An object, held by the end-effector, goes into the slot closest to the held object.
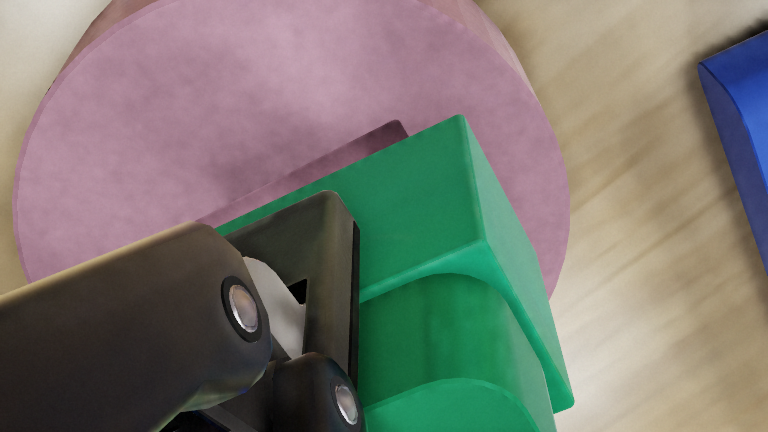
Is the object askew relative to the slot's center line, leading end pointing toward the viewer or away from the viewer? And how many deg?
Away, 1 deg
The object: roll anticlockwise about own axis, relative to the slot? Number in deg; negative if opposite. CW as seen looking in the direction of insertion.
0
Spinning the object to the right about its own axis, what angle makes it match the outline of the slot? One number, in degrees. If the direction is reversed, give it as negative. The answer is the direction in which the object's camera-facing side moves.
0
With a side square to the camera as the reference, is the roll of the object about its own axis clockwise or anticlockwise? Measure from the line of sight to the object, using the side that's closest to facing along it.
Anticlockwise
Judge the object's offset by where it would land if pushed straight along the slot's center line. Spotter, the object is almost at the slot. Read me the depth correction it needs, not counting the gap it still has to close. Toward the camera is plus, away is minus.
-15.1 mm
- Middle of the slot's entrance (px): [297, 246]
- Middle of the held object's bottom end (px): [336, 260]
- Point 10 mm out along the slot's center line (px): [296, 274]
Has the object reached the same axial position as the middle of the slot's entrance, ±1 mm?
No
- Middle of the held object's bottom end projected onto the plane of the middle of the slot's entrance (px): [334, 183]
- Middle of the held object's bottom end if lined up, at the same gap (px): [294, 329]
